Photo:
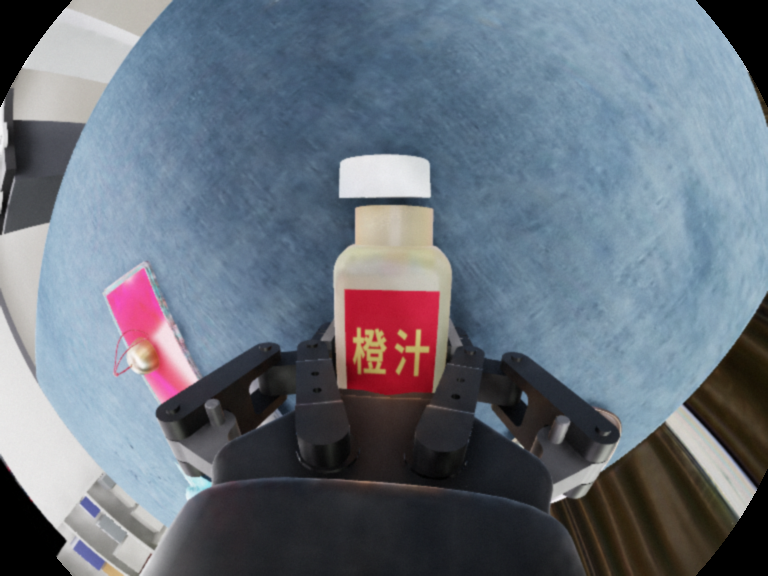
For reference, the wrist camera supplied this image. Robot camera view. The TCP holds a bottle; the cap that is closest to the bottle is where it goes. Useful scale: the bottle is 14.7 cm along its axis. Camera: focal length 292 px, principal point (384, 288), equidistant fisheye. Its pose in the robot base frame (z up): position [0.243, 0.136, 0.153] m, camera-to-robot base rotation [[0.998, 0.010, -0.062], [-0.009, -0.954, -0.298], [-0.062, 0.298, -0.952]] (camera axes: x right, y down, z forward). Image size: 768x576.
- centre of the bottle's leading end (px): (394, 208)
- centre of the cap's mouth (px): (384, 196)
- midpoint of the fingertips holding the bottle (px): (392, 336)
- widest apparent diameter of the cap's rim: 81 px
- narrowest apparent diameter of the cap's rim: 1 px
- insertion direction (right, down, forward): [-0.01, -0.95, -0.30]
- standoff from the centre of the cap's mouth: 5.4 mm
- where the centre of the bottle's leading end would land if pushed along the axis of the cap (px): (394, 196)
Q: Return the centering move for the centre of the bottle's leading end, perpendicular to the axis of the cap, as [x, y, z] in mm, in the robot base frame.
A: [-3.9, 0.0, 4.1]
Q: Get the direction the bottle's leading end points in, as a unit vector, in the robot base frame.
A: [0.01, 0.99, -0.12]
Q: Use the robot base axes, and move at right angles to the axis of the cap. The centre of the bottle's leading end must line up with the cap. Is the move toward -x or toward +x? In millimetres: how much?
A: 3.9 mm -x
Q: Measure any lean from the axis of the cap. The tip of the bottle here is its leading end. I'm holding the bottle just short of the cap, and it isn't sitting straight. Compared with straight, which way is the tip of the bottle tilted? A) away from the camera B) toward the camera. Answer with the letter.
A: A
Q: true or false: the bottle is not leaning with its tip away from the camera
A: false
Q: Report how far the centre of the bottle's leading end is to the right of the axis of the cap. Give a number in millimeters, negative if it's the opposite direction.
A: +4.1
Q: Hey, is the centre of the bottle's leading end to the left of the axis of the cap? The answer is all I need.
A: no
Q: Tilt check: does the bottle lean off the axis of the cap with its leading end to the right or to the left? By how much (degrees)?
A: 1.1° right
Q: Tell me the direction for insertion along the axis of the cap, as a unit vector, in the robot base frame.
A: [0.00, 1.00, 0.00]
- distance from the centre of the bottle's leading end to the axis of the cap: 5.7 mm
